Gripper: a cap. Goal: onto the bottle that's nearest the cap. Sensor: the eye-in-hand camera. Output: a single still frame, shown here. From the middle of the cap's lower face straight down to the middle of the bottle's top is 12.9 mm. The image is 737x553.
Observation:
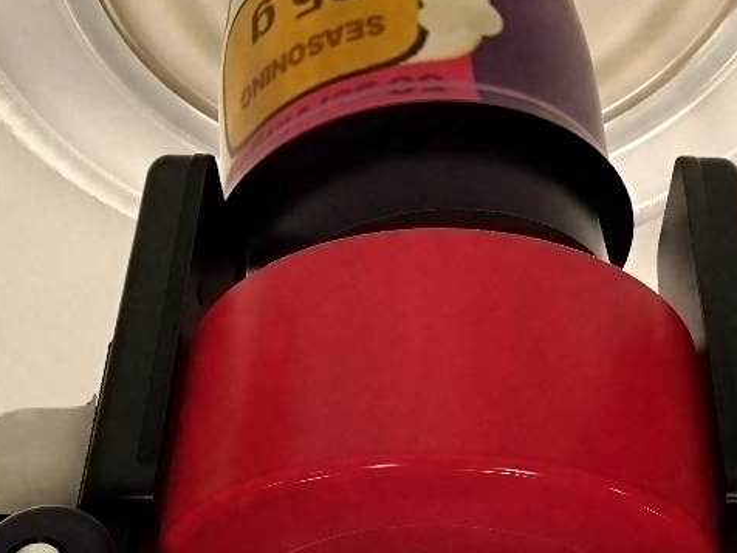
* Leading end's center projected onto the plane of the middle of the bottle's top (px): [433, 276]
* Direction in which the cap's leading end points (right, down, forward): [0.00, -0.73, 0.68]
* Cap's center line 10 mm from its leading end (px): [442, 473]

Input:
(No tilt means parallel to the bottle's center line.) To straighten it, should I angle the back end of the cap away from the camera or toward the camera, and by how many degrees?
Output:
Toward the camera, 3 degrees

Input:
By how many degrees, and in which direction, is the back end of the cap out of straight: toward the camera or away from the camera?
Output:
3°, away from the camera
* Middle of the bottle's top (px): [434, 333]
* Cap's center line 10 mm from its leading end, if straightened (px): [455, 469]
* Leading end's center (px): [444, 378]

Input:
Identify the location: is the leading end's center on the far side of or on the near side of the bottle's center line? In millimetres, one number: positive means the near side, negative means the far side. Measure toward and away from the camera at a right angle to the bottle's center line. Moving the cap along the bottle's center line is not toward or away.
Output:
10

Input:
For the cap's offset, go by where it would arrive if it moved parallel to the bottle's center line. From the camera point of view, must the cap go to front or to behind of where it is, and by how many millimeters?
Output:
To behind, 10 mm

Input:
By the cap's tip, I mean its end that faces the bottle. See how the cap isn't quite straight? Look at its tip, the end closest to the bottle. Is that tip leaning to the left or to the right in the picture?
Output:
Right

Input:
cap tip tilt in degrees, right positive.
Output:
7
